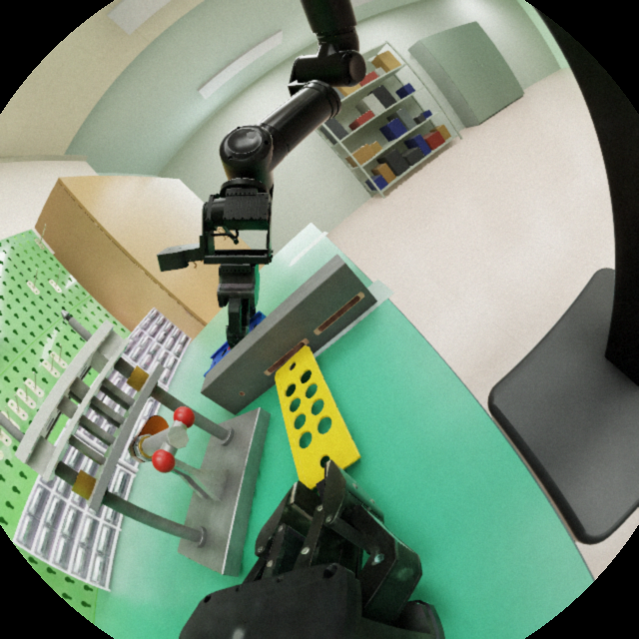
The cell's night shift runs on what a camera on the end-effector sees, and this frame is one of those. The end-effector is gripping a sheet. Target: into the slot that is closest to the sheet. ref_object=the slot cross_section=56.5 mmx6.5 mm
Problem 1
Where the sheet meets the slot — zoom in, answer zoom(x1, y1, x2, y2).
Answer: zoom(210, 290, 410, 490)
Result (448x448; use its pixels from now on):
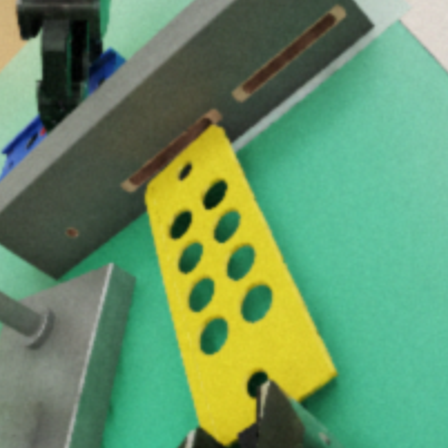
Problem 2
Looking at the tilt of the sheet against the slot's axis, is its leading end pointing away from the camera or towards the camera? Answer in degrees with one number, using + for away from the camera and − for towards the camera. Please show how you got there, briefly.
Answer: Leading end at (180, 155)
50 mm back along its center line: (201, 221)
If it were straight, that would be at (186, 225)
The difference has a component of 1.7 px towards the camera
At about 1.71 px/mm, that's 1.7 / 1.71 = 1.0 mm
Its rear end leans asin(1.0 / 50) = 1° that way, so its leading end points away from the camera
Final answer: +1
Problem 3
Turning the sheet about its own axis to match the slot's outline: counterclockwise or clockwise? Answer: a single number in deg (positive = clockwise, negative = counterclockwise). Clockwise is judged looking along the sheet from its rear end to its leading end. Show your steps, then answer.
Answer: Across its leading end, its midline runs from (148, 185) to (214, 124)
Matched to the slot, that would run from (148, 185) to (214, 124)
So it's rolled about 0°
Final answer: 0
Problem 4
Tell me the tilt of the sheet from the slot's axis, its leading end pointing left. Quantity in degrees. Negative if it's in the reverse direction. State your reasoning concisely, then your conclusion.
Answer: Leading end at (180, 155)
50 mm back along its center line: (201, 221)
If it were straight, that would be at (186, 225)
The difference has a component of 15.2 px right
At about 2.36 px/mm, that's 15.2 / 2.36 = 6.4 mm
Its rear end leans asin(6.4 / 50) = 7° that way, so its leading end points left
Final answer: +7
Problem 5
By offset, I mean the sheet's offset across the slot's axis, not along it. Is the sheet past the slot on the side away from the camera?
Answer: No
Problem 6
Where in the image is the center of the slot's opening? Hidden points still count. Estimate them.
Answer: (169, 152)
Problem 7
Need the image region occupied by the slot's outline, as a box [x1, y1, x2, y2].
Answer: [127, 115, 214, 187]
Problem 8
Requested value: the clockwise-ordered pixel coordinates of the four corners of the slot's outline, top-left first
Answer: (127, 180), (205, 115), (214, 123), (136, 187)
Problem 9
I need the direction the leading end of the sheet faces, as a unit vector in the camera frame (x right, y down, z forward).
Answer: [-0.27, -0.43, 0.86]
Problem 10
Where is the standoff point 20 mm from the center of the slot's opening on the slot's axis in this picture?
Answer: (171, 177)
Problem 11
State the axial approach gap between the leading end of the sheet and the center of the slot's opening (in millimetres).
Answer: 9.6 mm
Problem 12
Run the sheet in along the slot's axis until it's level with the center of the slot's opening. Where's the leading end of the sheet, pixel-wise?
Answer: (179, 144)
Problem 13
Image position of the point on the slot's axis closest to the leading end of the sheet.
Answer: (170, 164)
